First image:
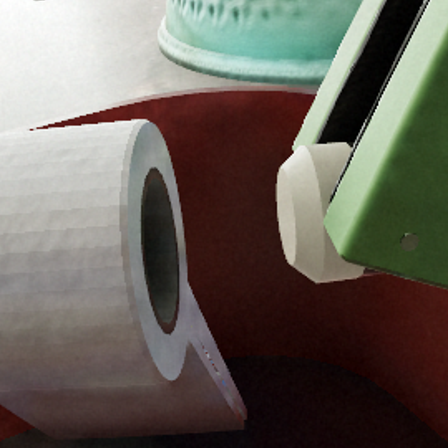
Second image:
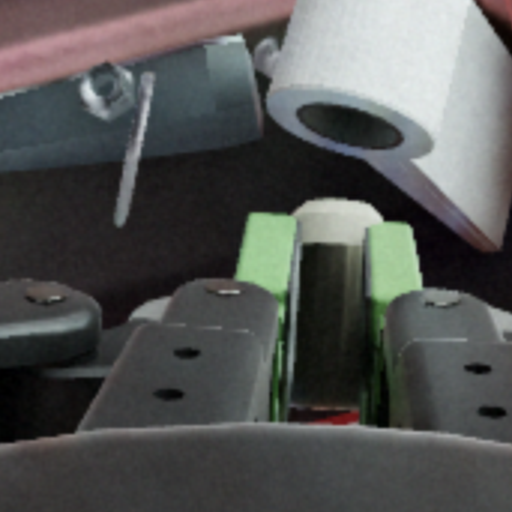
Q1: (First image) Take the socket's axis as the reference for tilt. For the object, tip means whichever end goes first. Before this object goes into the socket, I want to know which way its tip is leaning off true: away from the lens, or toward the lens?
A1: Toward the lens

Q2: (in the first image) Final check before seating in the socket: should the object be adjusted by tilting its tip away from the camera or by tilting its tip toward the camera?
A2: It should be adjusted by tilting its tip 13° away from the camera.

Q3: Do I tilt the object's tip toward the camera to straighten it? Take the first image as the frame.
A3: No.

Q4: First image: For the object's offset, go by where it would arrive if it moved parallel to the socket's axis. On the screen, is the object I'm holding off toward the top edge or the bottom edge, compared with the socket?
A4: top

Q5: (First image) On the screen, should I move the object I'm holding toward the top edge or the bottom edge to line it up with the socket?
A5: bottom
